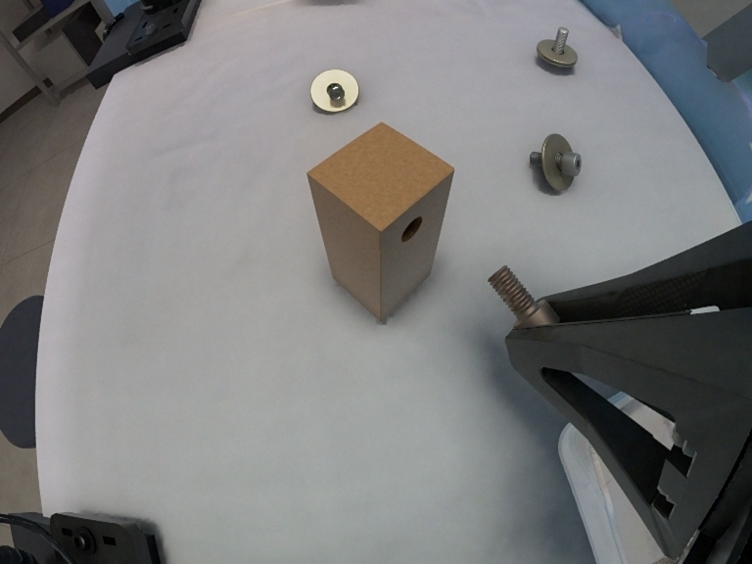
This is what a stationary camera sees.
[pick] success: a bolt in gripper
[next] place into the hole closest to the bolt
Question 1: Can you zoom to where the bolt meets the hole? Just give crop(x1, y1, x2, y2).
crop(350, 100, 610, 360)
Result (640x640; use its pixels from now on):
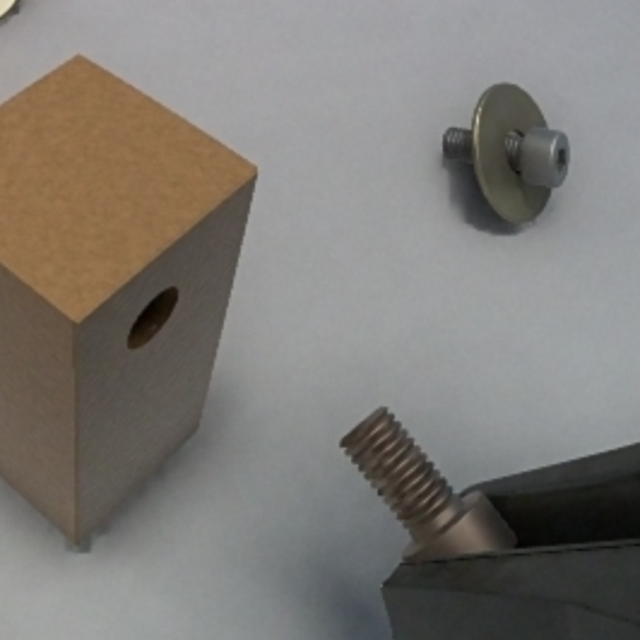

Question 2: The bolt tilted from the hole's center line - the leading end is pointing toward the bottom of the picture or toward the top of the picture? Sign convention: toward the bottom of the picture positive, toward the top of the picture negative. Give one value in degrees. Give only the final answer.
-12

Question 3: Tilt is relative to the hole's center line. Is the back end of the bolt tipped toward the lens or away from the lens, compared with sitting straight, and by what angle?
Away from the lens, 7°
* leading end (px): (360, 423)
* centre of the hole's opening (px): (153, 318)
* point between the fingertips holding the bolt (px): (433, 568)
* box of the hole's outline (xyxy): [126, 286, 179, 350]
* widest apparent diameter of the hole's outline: 78 px
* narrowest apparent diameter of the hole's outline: 26 px
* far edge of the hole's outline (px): (163, 325)
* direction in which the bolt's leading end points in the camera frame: [-0.62, -0.77, 0.16]
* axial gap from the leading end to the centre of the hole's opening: 30 mm
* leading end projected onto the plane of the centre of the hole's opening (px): (179, 281)
